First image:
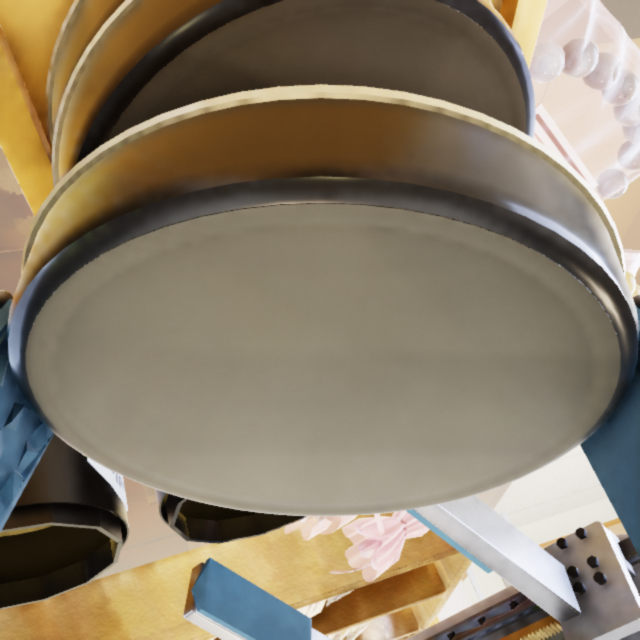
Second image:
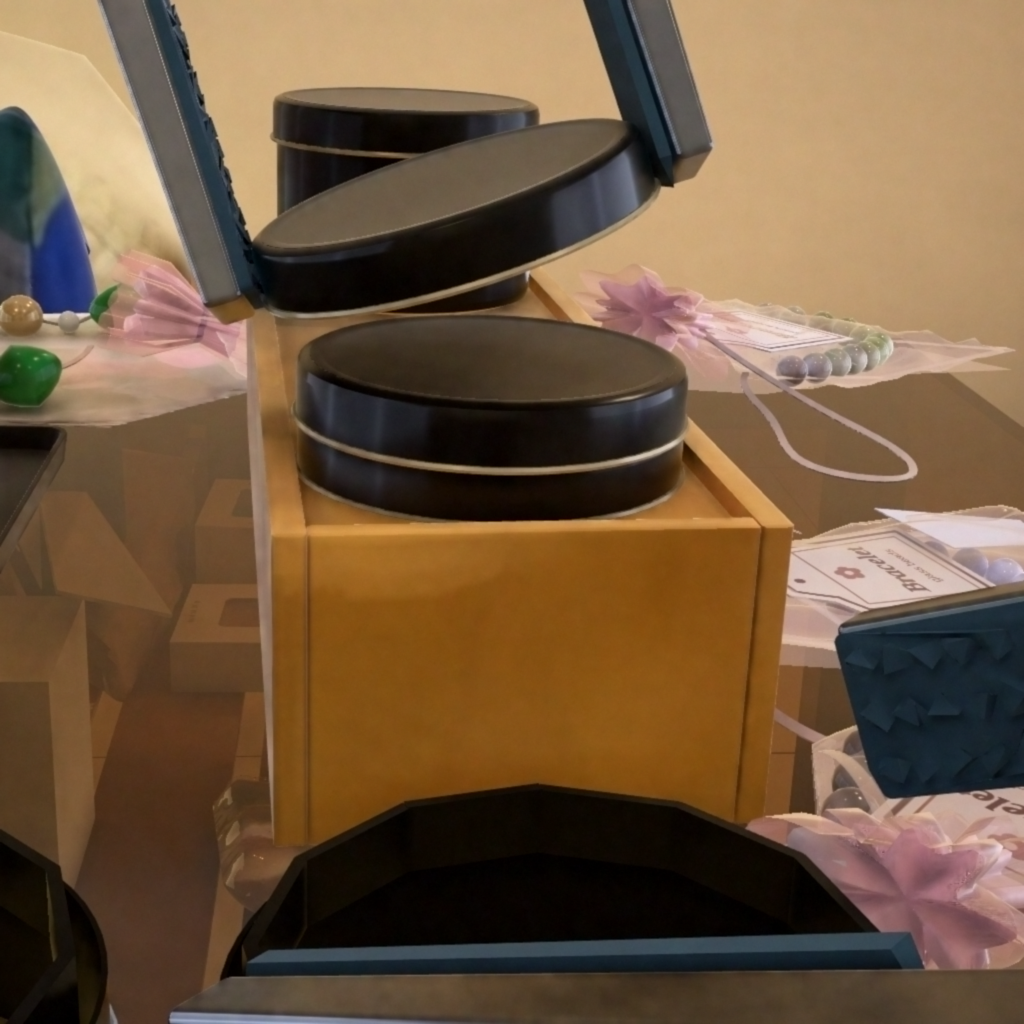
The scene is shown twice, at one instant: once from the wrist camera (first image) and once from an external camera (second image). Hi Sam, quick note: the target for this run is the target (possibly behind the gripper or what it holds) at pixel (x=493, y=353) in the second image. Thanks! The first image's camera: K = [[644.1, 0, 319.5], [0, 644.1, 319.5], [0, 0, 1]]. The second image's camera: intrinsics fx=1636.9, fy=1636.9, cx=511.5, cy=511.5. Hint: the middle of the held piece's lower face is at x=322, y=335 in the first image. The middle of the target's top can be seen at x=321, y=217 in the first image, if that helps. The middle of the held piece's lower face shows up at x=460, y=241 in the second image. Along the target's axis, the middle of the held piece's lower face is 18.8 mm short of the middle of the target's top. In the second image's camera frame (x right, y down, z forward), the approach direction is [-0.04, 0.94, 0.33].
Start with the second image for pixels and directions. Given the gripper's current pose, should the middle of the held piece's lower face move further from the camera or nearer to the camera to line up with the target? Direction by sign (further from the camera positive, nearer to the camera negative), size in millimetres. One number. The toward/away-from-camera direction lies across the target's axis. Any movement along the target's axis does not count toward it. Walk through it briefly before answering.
The second image: leading end at x=460, y=241, target at x=493, y=353
The first image: leading end at x=322, y=335, target at x=321, y=217
Let g be the gap along the axis, d the offset away from the second image's camera, and s the offset to the right in the second image
s ≈ -5.9 mm
In the second image it looks 17.9 mm out along the axis: 0.97 g + 0.23 d = 17.9
In the first image it looks 12.6 mm out along the axis: 0.72 g - 0.62 d + 0.32 s = 12.6
Solving: g = 18.8 mm, d = -1.5 mm
Answer: 1.5

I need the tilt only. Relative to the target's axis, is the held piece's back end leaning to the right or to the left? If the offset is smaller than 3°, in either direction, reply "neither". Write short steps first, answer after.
Leading end at x=460, y=241
10 mm back along its center line: x=442, y=182
If it were straight, that would be at x=462, y=179
The difference has a component of 19.5 px to the left
At about 6.21 px/mm, that's 19.5 / 6.21 = 3.1 mm
Its back end leans asin(3.1 / 10) = 18° that way, so its leading end points to the right
Answer: left

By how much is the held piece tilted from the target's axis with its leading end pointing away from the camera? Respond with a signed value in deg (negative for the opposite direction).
3
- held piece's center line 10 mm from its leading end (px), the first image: x=322, y=409
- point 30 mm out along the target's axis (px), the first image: x=407, y=396
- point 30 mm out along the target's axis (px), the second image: x=499, y=172
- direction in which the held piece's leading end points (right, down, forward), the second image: [0.28, 0.89, 0.37]
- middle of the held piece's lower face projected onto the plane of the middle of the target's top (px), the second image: x=457, y=354
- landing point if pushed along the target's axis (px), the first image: x=278, y=230

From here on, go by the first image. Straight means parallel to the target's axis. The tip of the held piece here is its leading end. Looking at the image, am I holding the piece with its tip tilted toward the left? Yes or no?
No

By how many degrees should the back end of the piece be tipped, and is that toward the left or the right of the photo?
18°, toward the right.
